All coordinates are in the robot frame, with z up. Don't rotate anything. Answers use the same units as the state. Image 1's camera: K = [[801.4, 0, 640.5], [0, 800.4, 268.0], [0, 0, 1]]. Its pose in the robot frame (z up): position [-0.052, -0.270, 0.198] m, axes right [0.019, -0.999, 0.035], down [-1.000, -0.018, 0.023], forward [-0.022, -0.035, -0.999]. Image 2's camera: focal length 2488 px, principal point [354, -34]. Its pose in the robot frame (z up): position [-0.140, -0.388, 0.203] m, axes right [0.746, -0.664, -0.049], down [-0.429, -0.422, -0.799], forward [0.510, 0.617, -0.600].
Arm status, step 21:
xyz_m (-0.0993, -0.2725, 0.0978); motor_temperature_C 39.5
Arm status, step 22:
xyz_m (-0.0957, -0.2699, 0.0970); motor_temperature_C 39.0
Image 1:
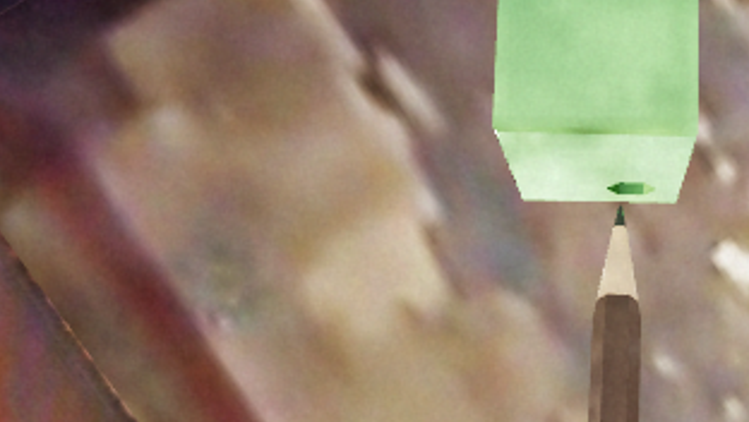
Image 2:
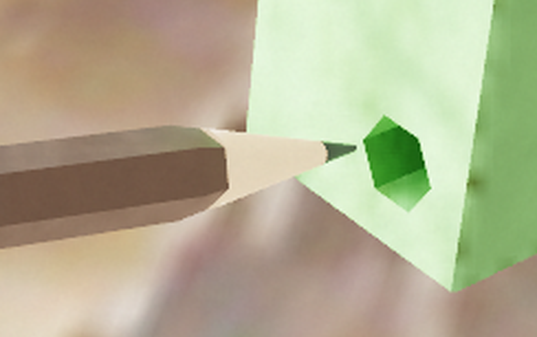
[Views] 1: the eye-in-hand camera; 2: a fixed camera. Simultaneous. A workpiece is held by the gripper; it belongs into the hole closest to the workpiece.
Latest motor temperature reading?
39.0 C
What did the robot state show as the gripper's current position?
(-0.0957, -0.2699, 0.0970)
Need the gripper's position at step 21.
(-0.0993, -0.2725, 0.0978)
